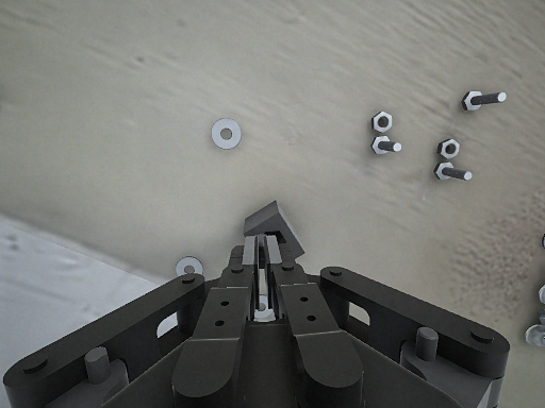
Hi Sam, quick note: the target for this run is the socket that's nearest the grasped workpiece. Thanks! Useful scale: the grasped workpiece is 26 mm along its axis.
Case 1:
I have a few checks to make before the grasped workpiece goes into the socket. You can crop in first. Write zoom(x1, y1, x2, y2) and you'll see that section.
zoom(200, 190, 310, 300)
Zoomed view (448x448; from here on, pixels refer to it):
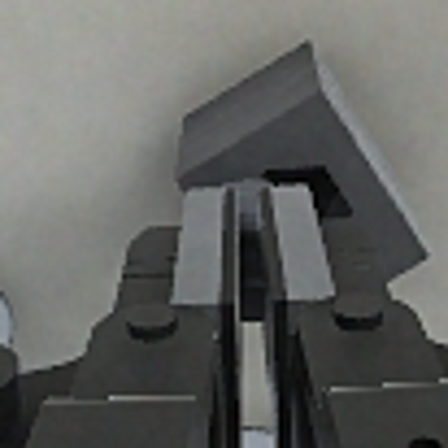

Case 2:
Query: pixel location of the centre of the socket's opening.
(296,214)

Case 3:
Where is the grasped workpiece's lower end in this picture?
(248,218)

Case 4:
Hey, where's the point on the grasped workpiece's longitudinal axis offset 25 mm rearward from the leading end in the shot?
(252,297)

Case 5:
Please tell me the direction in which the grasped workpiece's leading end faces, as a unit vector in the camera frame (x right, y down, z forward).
[-0.06, -0.26, 0.96]

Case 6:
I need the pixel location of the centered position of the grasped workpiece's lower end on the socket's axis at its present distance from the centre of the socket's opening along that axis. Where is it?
(298,234)

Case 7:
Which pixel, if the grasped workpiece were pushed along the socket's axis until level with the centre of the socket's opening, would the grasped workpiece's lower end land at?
(247,199)

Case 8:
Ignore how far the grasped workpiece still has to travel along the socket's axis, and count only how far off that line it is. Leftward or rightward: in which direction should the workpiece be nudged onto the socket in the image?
Rightward

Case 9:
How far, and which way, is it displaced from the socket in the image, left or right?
7.1 mm left

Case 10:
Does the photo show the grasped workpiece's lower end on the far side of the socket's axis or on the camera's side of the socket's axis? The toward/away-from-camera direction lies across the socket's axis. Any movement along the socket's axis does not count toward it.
camera's side

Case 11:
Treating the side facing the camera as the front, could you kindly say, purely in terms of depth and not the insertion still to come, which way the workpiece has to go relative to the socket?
Toward the back
